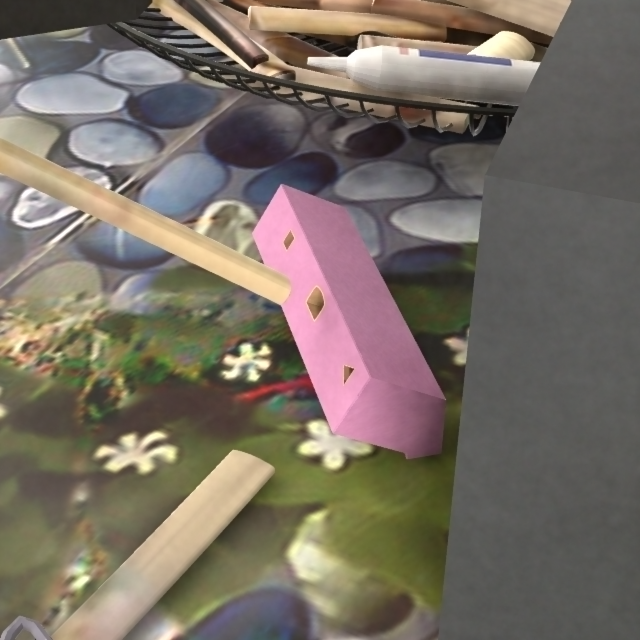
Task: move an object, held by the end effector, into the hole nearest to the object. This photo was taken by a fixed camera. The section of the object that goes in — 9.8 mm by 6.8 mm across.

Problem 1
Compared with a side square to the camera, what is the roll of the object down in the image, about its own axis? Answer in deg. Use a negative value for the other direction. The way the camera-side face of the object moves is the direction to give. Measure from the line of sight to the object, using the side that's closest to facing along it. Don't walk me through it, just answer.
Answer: 25.0

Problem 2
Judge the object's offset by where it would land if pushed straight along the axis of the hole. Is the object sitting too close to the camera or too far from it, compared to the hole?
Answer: Too close

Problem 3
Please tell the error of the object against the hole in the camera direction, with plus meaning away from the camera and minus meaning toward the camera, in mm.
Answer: -2 mm

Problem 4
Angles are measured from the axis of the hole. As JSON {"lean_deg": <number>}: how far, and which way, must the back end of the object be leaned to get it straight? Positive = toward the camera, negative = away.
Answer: {"lean_deg": 3.0}

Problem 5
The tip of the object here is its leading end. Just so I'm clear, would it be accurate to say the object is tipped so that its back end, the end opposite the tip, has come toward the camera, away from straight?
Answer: No

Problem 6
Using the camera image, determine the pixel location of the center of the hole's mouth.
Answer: (316, 302)

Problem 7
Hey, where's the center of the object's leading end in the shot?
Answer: (286, 290)

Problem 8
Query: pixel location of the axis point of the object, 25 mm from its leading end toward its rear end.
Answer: (218, 257)

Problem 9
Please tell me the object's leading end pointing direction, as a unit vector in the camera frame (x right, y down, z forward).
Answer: [0.81, 0.38, 0.44]

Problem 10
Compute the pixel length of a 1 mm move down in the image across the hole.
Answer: 3.1

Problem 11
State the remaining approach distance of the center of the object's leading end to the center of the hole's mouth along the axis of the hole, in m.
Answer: 0.013 m

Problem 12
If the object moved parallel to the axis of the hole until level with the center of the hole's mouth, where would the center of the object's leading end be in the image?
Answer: (319, 301)
